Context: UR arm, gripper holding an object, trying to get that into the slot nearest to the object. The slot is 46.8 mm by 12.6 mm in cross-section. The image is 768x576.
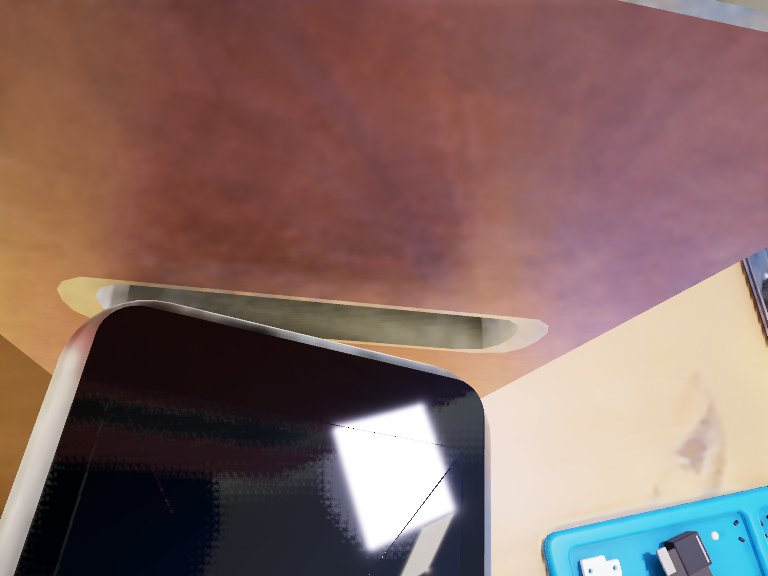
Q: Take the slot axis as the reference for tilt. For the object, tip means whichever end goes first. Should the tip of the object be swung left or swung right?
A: It should be swung left.
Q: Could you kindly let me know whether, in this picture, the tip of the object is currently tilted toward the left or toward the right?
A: The tip is tilted toward the right.
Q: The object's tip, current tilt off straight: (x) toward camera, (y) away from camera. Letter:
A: y
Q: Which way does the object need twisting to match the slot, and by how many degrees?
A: Counterclockwise, 10.9°
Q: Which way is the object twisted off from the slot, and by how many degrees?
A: Clockwise, 10.9°
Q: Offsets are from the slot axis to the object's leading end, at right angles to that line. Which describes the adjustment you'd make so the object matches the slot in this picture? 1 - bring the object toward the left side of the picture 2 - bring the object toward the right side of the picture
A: 2
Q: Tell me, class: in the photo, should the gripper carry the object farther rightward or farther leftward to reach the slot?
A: It should carry it farther rightward.
